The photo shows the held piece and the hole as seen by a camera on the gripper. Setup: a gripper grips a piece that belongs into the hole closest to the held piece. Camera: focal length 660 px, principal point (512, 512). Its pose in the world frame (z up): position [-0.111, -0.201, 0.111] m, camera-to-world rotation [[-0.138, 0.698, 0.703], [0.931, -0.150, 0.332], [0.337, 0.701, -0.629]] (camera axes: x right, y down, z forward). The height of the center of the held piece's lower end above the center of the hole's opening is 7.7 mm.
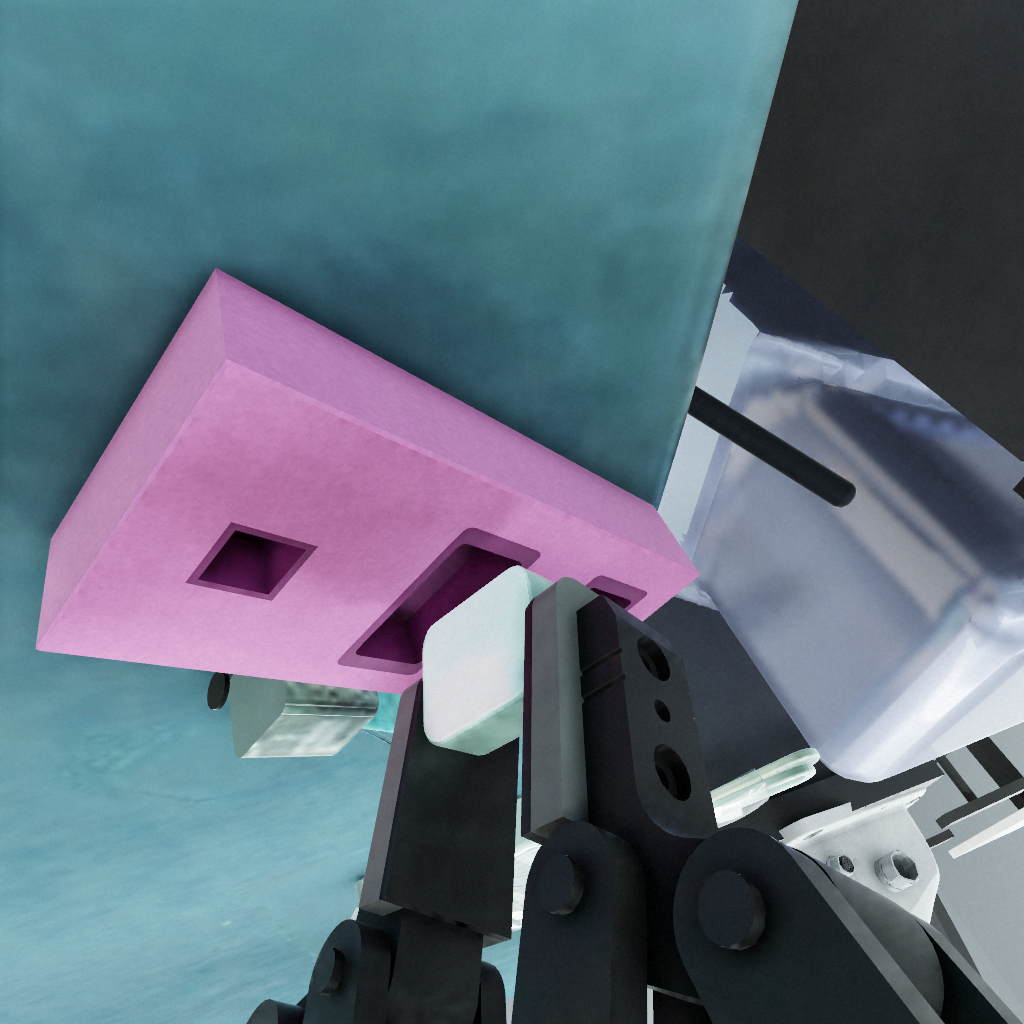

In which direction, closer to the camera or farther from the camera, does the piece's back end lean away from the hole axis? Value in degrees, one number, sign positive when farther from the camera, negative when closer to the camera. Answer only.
-2
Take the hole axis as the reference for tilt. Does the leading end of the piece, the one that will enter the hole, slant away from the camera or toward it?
away
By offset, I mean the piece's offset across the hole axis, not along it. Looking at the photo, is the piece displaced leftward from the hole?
No
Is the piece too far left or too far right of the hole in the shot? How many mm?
Right, 9 mm
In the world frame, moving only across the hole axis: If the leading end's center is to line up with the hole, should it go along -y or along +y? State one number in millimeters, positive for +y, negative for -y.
-7
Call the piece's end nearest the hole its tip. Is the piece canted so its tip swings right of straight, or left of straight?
Right
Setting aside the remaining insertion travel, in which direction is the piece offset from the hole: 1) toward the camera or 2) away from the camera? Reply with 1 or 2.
1
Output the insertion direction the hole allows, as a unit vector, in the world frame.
[0.00, 0.00, -1.00]
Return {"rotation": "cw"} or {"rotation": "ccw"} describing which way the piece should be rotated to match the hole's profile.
{"rotation": "cw"}
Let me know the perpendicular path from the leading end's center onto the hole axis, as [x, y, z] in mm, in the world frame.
[8.5, -6.6, 0.0]
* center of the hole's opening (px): (437, 609)
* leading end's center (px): (489, 607)
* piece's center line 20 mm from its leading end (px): (497, 718)
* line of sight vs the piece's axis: 56°
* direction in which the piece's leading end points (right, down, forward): [-0.08, -0.74, 0.67]
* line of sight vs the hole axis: 56°
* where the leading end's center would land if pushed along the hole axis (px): (476, 573)
